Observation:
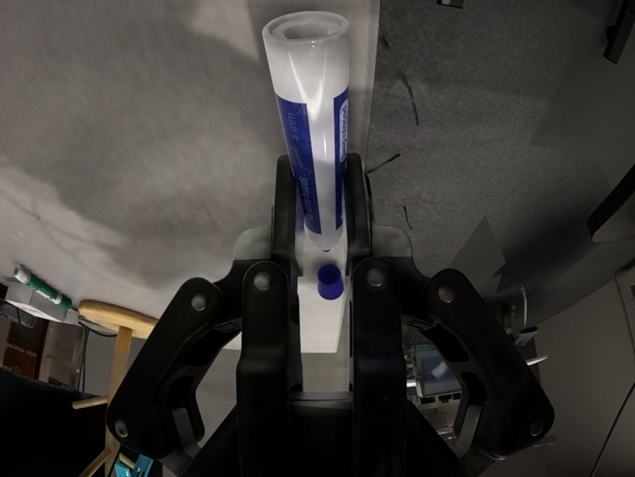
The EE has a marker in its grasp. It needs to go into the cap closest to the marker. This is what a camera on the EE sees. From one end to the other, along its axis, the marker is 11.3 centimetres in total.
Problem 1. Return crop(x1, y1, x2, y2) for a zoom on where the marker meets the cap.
crop(280, 190, 410, 320)
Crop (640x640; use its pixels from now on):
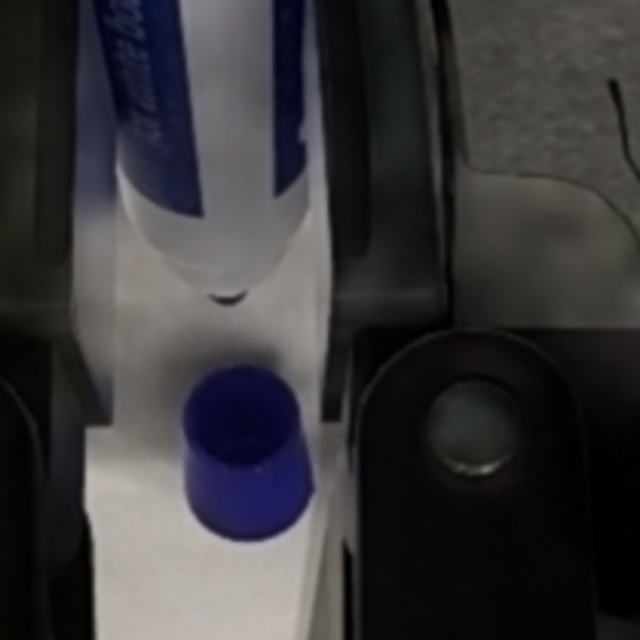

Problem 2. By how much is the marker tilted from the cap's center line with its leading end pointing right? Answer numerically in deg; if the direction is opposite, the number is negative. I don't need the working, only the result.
-1

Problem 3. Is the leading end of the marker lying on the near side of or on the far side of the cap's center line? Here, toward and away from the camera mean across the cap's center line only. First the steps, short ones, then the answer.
Leading end at (229, 294), cap at (241, 417)
Gap along the axis ≈ 38.2 mm
Pushed straight in, it lands at (245, 439)
Its miss has a component of 22.5 px to the near side
Scale that way ≈ 7.07 px/mm
Offset = 22.5 / 7.07 = 3.2 mm
Final answer: Near side

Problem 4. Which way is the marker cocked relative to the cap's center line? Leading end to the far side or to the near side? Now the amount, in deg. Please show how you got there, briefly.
If it were straight, the marker would be seen about 29° from end-on
It's seen about 23° from end-on
Its tail end leans 29 - 23 = 6° to the near side, so its leading end points to the far side
Final answer: Far side, 6°
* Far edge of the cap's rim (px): (236, 371)
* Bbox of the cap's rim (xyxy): [190, 371, 293, 464]
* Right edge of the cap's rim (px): (293, 411)
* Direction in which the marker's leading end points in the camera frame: [0.06, 0.43, 0.90]
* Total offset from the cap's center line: 3.2 mm
